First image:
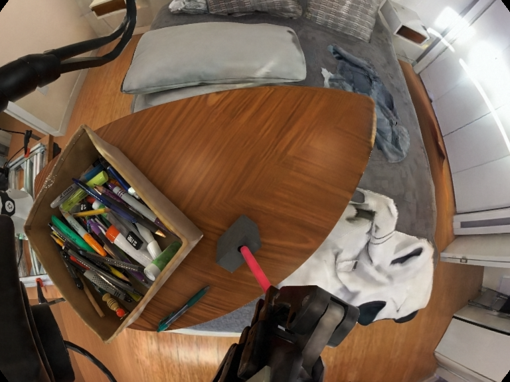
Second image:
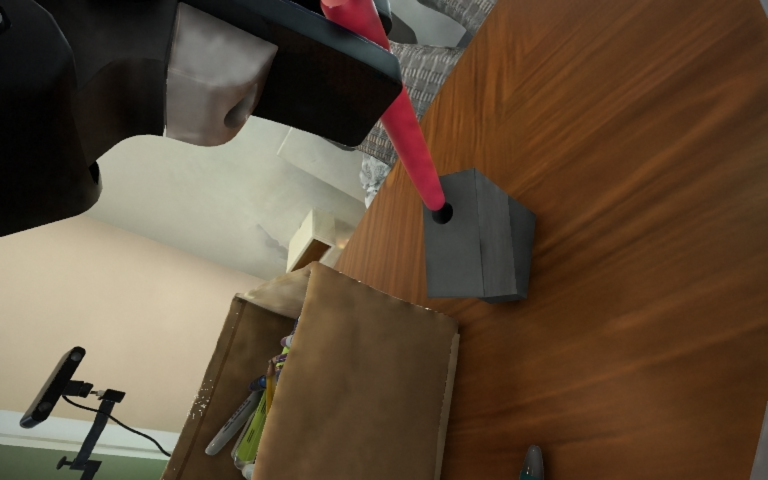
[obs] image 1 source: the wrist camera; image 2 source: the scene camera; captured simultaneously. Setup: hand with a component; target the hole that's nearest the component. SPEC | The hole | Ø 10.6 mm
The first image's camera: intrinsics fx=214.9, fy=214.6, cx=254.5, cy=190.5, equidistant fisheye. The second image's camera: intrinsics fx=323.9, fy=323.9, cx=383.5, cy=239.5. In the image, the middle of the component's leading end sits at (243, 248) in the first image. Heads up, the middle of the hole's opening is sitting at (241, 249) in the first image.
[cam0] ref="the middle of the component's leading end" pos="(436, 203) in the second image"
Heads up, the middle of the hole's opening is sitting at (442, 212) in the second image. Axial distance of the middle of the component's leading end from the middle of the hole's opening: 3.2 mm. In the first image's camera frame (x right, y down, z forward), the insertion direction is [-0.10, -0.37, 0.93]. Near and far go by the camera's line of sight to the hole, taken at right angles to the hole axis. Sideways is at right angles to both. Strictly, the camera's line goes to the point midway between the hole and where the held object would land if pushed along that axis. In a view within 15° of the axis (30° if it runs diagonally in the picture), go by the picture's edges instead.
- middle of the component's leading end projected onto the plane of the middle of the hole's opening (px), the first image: (243, 246)
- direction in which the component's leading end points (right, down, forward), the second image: [0.31, 0.27, 0.91]
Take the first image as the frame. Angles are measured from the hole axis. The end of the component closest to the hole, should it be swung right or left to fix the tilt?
It should be swung right.
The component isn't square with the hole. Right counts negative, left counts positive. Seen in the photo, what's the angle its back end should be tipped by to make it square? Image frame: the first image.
18°
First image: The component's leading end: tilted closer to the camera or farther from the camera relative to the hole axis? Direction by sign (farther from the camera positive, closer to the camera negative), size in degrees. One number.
-6
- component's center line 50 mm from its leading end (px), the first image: (261, 278)
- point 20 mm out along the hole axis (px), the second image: (420, 204)
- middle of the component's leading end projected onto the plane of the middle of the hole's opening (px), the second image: (439, 204)
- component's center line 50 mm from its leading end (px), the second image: (408, 141)
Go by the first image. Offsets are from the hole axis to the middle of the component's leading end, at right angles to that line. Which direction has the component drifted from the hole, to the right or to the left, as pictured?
It has drifted to the right.
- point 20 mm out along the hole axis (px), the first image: (242, 259)
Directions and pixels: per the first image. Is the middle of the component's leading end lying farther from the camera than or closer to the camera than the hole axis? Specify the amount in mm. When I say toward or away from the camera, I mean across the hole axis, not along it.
closer, 3.7 mm
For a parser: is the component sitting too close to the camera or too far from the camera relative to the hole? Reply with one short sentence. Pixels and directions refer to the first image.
It is too close to the camera.
